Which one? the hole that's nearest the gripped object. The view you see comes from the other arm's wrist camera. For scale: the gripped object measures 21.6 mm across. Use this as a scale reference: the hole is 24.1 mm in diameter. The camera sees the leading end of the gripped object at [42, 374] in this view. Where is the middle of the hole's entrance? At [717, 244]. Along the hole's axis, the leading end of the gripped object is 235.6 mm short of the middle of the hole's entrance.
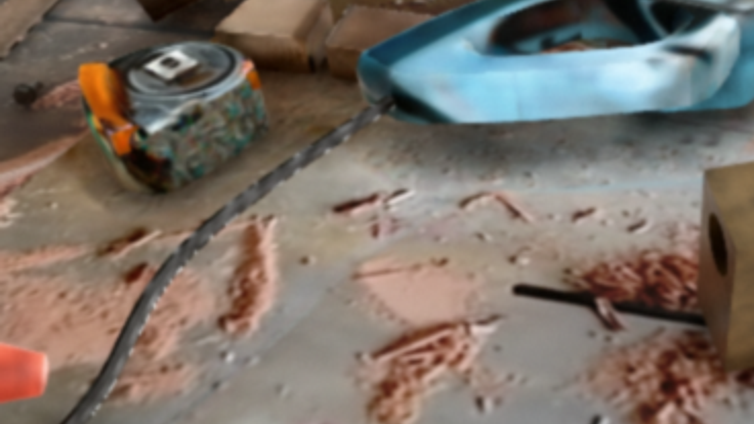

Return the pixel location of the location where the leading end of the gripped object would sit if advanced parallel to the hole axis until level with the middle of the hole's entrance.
[717, 246]

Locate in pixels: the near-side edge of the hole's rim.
[725, 243]

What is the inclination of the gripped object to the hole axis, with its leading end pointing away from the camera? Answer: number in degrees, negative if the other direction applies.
6

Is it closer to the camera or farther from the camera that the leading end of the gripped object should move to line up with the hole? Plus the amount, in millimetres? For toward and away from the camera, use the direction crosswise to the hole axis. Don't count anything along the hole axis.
Unclear from this view: probably between 8.0 mm closer and 6.0 mm farther. A closer look or another angle would help.

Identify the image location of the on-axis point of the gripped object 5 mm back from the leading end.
[25, 374]

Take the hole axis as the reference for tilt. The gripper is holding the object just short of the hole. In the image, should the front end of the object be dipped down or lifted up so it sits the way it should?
up
